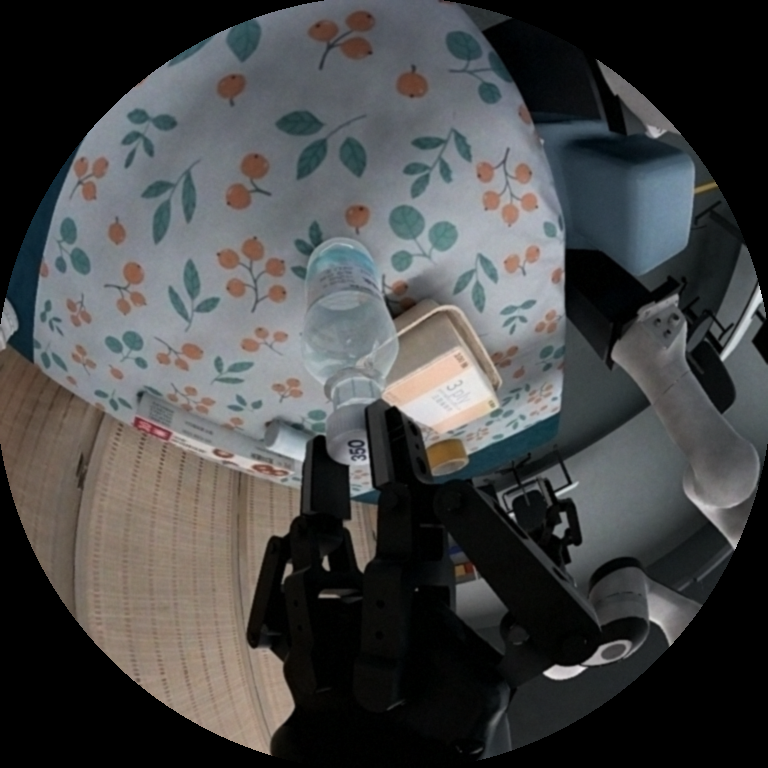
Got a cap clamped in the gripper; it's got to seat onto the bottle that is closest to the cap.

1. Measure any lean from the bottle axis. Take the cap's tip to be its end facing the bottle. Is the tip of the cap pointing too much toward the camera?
No

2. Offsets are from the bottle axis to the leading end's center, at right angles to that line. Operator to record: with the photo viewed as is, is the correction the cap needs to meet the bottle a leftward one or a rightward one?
Rightward

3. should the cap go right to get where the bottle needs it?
yes
